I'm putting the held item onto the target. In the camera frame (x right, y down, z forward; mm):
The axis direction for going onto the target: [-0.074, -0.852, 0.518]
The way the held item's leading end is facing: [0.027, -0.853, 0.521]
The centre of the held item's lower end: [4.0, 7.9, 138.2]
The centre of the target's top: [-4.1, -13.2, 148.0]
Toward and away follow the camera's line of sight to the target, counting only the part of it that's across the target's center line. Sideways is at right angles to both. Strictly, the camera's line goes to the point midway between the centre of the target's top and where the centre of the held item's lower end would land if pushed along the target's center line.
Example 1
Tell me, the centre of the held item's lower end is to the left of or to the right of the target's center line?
right
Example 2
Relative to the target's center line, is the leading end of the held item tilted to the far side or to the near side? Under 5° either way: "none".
none
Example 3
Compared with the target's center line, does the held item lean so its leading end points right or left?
right
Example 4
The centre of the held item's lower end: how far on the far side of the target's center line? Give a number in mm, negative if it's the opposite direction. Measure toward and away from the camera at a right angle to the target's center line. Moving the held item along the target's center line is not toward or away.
3
